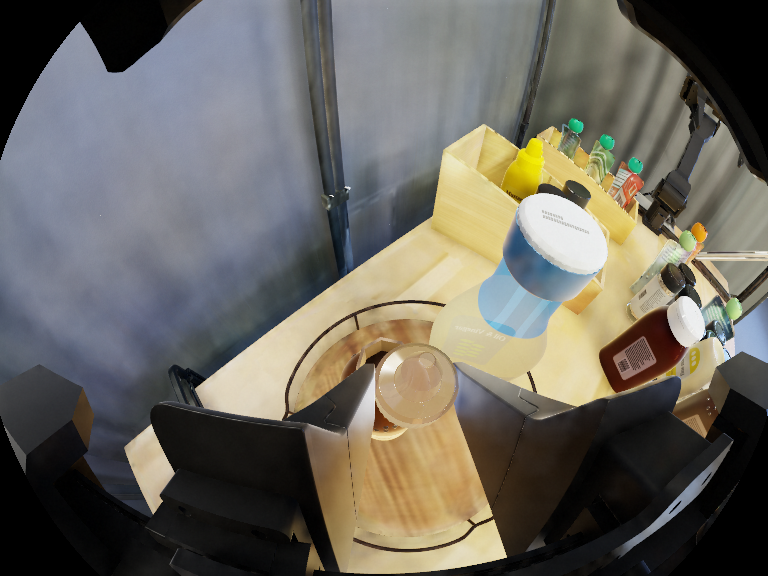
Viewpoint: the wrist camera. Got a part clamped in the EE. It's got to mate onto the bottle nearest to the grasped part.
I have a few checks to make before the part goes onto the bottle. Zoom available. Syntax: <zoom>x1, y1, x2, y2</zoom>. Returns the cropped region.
<zoom>280, 290, 460, 470</zoom>
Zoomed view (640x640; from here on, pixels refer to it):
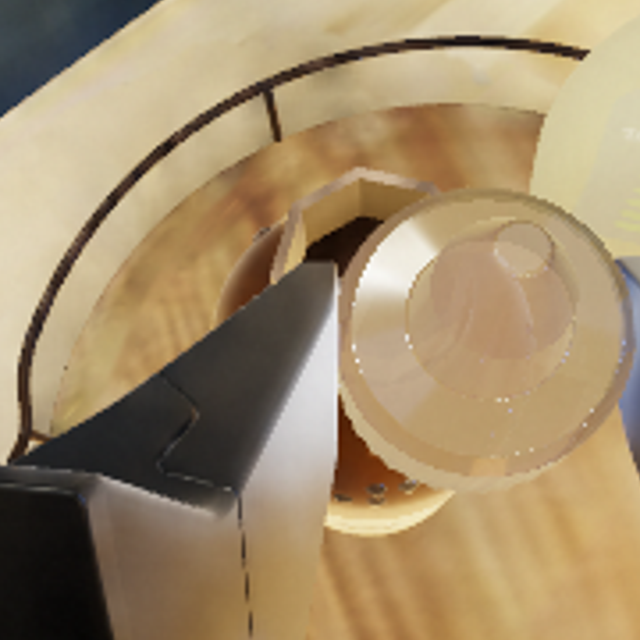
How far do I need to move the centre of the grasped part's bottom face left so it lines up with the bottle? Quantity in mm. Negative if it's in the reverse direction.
13.2
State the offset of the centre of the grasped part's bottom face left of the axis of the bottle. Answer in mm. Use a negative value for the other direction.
-13.2
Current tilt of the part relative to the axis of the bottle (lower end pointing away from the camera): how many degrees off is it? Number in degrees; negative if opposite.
0
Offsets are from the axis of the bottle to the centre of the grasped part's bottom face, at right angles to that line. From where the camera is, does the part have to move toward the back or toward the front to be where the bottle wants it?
back
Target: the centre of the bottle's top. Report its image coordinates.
x=374, y=260
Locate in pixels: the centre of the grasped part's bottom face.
x=471, y=360
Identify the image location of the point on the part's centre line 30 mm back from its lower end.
x=507, y=281
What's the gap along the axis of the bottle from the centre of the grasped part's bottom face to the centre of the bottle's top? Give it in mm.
3.9 mm
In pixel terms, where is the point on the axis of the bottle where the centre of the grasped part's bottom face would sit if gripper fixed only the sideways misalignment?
x=374, y=249
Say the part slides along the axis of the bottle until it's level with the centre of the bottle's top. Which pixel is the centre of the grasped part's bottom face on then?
x=467, y=368
